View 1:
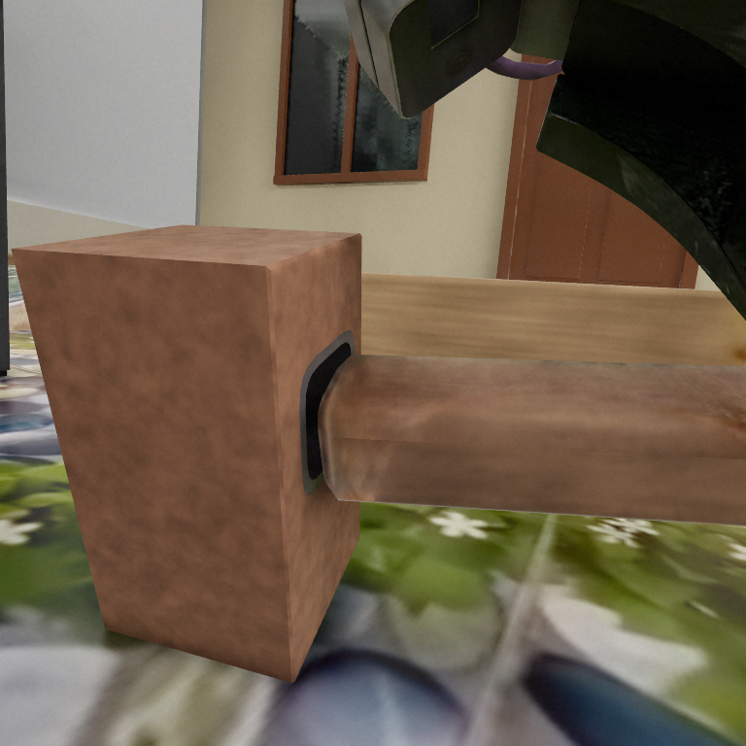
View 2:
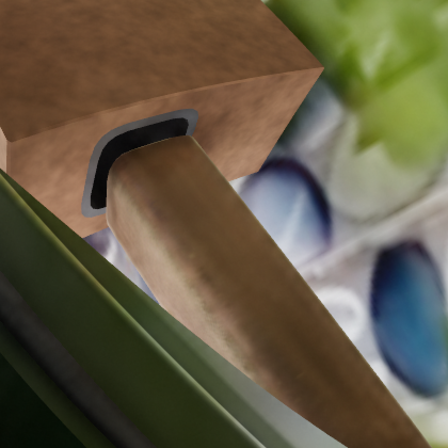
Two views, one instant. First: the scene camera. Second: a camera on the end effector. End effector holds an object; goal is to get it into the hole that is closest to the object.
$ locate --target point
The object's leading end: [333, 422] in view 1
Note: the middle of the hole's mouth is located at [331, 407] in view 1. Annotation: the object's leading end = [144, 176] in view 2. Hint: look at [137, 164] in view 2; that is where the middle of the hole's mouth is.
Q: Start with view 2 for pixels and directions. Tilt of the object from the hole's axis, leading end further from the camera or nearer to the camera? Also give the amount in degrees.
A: Further, 7°

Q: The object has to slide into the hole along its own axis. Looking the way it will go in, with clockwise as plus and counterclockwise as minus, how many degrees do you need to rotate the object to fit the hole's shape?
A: +5°

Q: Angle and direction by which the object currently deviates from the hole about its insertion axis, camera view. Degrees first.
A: 5° counterclockwise

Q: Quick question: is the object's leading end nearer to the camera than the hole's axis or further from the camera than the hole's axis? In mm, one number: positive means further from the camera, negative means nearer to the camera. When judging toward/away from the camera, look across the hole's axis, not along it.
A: 4.2

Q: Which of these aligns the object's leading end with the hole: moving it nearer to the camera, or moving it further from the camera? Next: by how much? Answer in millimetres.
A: Nearer, 4.2 mm
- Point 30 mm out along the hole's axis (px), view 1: [459, 425]
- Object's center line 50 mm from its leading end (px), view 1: [562, 431]
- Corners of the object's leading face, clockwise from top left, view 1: [342, 352], [349, 433], [324, 501], [312, 408]
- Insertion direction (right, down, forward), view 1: [-0.96, -0.11, 0.24]
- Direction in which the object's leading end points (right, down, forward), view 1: [-0.99, -0.02, 0.17]
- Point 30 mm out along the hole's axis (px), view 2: [197, 251]
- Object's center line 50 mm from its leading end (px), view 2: [245, 319]
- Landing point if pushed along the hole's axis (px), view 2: [141, 171]
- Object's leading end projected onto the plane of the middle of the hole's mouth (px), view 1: [326, 421]

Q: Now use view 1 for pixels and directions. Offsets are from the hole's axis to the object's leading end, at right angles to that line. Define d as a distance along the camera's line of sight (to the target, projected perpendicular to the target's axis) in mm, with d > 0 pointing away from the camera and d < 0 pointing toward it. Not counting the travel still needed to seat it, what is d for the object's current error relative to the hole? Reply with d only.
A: -2.3

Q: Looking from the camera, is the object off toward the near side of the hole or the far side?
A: Near side
